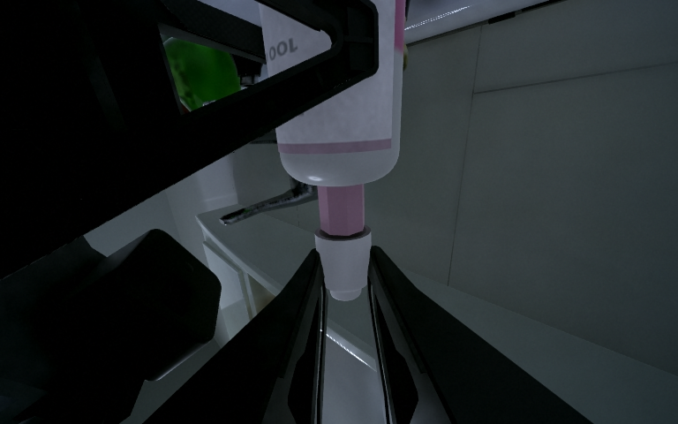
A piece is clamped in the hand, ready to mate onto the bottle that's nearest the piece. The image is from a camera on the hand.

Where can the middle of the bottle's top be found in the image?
(343, 226)
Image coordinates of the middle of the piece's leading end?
(342, 230)
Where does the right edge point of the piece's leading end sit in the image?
(370, 229)
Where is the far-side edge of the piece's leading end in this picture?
(342, 222)
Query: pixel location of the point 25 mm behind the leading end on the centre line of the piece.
(345, 283)
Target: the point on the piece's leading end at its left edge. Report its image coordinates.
(314, 231)
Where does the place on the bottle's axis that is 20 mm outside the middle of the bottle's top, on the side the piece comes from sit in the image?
(345, 267)
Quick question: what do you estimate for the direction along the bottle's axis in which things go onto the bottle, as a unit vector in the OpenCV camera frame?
[-0.05, -0.94, -0.34]
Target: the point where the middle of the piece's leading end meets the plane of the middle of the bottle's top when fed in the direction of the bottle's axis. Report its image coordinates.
(342, 226)
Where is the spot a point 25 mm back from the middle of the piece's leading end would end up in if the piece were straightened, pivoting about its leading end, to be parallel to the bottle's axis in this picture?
(345, 280)
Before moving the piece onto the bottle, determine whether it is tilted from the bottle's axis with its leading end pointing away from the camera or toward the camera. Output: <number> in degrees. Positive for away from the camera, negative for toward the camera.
+5
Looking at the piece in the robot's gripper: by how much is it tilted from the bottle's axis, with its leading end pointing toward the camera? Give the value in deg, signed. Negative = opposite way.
-5
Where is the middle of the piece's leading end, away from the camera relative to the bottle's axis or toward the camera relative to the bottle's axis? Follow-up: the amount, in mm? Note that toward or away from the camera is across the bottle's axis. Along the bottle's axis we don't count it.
0.0 mm
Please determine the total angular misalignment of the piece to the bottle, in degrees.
5°
